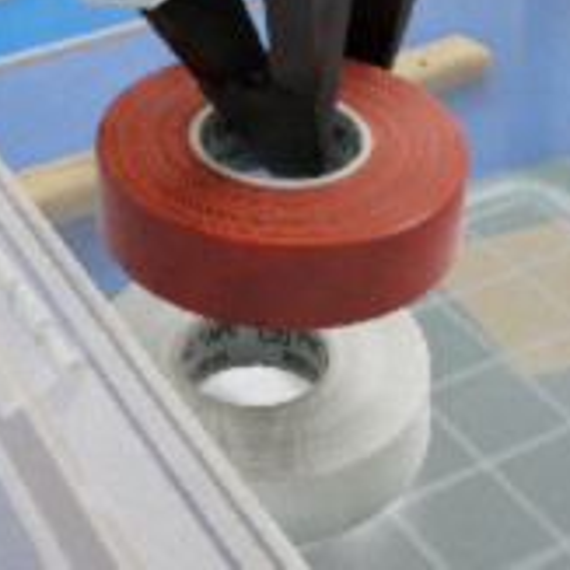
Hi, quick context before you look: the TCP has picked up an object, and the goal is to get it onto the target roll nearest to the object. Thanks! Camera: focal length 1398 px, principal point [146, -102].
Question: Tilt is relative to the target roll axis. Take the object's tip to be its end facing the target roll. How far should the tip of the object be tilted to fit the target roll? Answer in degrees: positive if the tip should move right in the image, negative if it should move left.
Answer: +3°

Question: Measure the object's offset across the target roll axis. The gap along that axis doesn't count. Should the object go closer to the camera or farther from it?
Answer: Farther

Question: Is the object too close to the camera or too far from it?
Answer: Too close

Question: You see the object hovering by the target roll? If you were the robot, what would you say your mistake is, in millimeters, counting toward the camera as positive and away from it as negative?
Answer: +1.7 mm

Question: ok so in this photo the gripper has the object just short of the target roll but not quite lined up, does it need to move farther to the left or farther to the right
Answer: farther to the left
